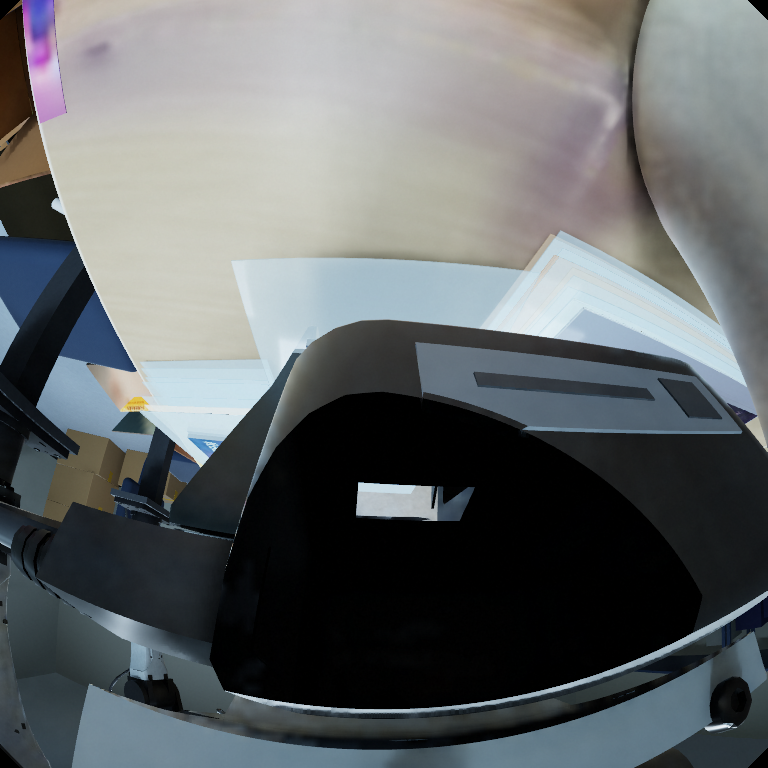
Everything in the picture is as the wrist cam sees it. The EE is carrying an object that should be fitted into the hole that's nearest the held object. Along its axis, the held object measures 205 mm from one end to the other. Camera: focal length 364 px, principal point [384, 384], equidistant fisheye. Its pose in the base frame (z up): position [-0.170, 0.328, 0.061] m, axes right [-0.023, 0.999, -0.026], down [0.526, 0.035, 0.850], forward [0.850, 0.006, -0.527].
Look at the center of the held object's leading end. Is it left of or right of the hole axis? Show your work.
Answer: Leading end at [359, 491], hole at [382, 518]
Gap along the axis ≈ 29.2 mm
Pushed straight in, it lands at [361, 500]
Its miss has a component of 21.7 px left
Scale that way ≈ 1.26 px/mm
Offset = 21.7 / 1.26 = 17.2 mm
So: left
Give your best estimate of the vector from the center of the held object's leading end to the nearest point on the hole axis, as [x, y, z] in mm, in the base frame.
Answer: [0.0, 17.5, 14.0]
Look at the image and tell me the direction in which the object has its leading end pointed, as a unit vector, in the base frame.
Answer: [1.00, -0.07, 0.01]
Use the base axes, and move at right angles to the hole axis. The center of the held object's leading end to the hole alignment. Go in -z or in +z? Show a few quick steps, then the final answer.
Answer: Move right ≈ 17.1 mm, along [0.00, 1.00, -0.03]
Move down in the image ≈ 14.5 mm, along [0.00, 0.03, 1.00]
z: 17.1 × -0.03 + 14.5 × 1.0 = 14.0 mm
So: +z
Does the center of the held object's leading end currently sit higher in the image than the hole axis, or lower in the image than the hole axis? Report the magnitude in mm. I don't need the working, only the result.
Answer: higher, 14.5 mm
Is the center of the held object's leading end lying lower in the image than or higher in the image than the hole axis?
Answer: higher
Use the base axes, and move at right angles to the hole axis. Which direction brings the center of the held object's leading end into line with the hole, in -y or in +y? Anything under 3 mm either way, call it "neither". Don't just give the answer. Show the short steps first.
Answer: Move right ≈ 17.1 mm, along [0.00, 1.00, -0.03]
Move down in the image ≈ 14.5 mm, along [0.00, 0.03, 1.00]
y: 17.1 × 1.0 + 14.5 × 0.03 = 17.5 mm
So: +y
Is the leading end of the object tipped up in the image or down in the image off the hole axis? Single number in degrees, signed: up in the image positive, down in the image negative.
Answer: 0
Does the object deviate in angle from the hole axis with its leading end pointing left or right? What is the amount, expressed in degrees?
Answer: left, 4°
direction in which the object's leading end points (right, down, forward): [-0.09, 0.53, 0.84]
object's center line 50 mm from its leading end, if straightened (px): [356, 470]
